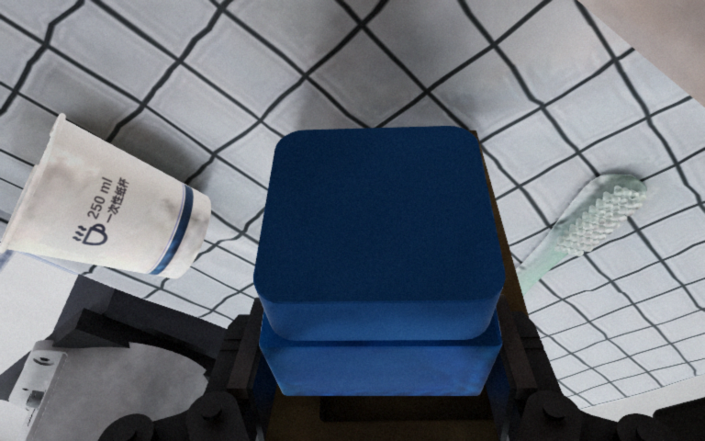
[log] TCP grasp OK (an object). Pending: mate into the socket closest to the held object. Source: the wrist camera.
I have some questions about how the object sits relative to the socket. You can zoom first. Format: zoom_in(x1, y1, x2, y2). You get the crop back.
zoom_in(130, 11, 560, 441)
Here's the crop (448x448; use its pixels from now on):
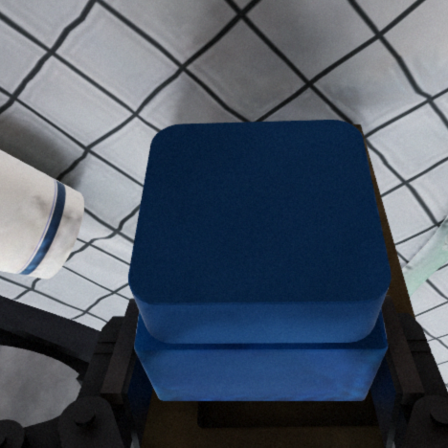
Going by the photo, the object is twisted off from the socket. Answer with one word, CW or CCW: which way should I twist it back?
CCW
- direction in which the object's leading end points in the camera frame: [0.05, 0.62, 0.78]
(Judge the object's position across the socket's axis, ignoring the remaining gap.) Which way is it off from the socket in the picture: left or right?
Left
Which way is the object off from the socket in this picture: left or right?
left
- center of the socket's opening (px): (292, 332)
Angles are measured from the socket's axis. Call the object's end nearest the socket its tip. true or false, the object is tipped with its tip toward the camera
false
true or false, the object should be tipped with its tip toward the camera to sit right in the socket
true
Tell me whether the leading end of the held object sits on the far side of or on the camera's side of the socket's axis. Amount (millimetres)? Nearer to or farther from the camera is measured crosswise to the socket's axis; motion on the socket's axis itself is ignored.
2.2 mm to the camera's side
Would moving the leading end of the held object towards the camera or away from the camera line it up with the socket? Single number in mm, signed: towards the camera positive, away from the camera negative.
-2.2
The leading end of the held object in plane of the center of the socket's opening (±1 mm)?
no
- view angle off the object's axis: 28 deg
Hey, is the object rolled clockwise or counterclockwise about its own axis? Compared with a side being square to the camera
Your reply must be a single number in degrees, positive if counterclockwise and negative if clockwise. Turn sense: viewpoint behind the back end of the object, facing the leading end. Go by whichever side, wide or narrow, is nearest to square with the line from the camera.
0
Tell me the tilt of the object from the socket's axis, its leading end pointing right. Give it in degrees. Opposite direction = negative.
1
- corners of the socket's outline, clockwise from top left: (203, 260), (367, 256), (407, 425), (196, 428)
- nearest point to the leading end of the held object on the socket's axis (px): (296, 305)
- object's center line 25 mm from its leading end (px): (258, 267)
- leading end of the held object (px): (259, 307)
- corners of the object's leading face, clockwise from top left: (175, 234), (342, 231), (366, 401), (157, 401)
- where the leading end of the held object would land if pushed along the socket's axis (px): (258, 334)
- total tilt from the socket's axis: 4 deg
